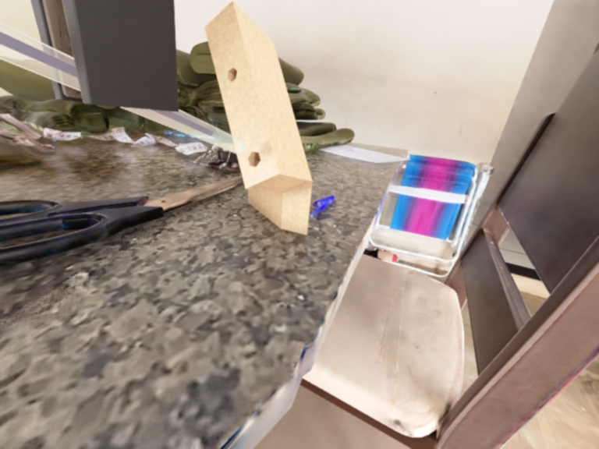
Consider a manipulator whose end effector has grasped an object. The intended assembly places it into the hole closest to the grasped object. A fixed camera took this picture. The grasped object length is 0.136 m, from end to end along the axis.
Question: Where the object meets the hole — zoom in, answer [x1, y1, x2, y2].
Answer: [200, 100, 300, 200]
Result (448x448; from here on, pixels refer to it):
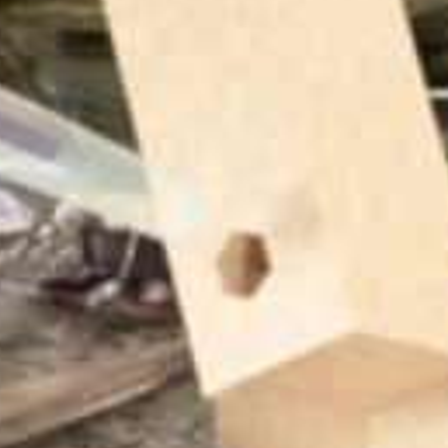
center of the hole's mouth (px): x=242, y=264
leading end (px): x=181, y=213
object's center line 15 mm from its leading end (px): x=87, y=172
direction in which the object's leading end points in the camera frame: [0.45, 0.03, 0.89]
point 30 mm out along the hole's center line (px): x=61, y=215
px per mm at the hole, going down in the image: 8.0
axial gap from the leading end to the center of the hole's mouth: 12 mm
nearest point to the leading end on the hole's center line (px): x=176, y=246
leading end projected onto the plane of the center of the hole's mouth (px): x=246, y=234
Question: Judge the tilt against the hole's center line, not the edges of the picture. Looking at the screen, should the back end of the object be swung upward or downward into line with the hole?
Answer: downward
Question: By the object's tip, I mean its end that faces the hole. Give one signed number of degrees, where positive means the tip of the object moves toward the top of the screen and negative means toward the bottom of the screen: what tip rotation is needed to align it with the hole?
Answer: 5
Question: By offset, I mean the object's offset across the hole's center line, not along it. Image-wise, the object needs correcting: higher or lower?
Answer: Lower
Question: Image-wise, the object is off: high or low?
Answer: High
